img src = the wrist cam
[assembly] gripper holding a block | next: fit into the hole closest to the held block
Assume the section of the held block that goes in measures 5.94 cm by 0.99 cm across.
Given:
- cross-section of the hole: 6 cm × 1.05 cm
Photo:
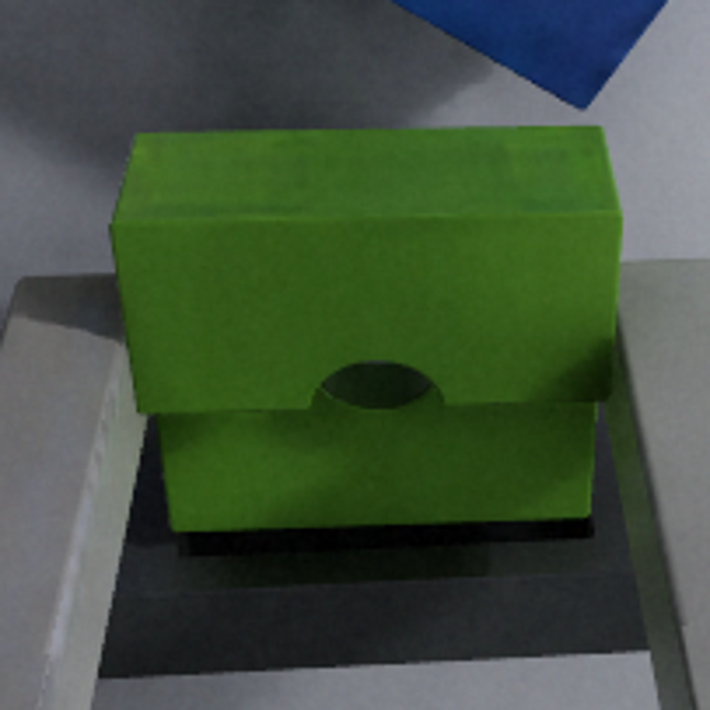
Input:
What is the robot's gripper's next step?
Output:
Tilt the block's tail end 4° away from the camera, pivoting on its leading end. Then push it straight in.

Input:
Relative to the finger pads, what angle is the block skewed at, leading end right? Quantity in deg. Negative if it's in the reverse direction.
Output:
0
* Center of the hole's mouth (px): (387, 523)
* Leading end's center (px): (382, 500)
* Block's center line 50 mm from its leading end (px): (372, 215)
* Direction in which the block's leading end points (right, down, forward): [-0.02, 0.85, 0.53]
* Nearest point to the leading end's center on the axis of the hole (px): (385, 500)
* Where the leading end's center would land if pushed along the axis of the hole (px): (384, 522)
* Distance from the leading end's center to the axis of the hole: 0 mm
